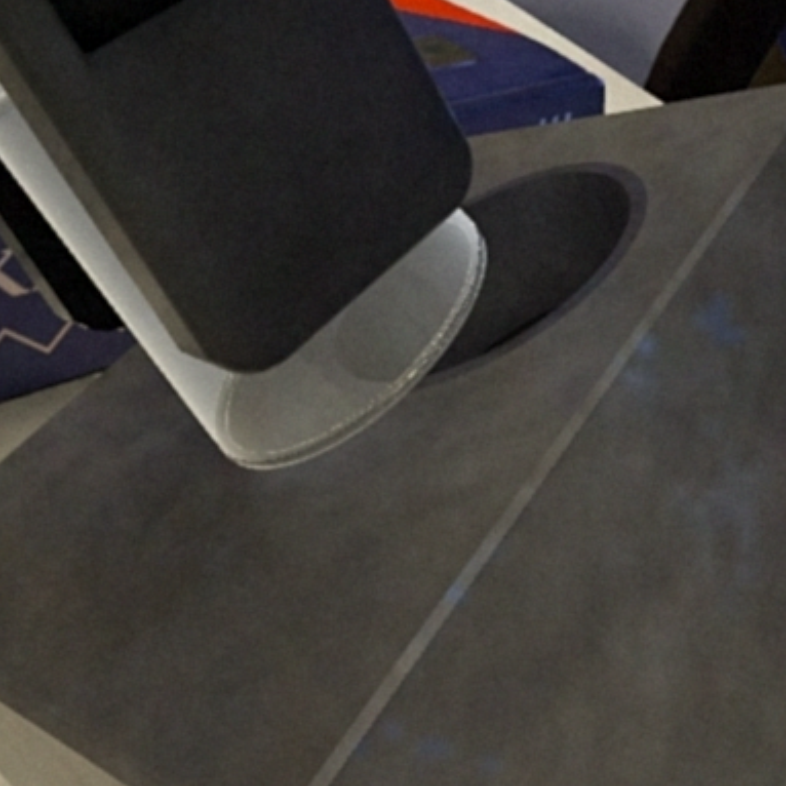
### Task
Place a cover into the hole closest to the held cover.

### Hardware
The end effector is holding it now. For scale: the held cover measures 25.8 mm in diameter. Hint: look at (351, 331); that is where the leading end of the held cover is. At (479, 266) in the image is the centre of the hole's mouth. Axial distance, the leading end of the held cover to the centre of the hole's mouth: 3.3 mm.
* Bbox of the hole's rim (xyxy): [333, 171, 630, 382]
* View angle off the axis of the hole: 66°
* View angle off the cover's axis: 63°
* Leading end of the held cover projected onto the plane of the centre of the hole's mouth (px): (371, 363)
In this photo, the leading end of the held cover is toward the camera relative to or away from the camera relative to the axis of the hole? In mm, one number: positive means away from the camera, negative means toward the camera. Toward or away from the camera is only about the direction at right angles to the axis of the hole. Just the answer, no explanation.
-4.5
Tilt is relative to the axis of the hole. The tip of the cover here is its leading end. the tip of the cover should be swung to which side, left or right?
left
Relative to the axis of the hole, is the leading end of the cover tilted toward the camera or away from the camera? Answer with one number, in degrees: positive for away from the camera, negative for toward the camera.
5
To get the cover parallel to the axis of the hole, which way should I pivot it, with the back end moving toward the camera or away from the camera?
Away
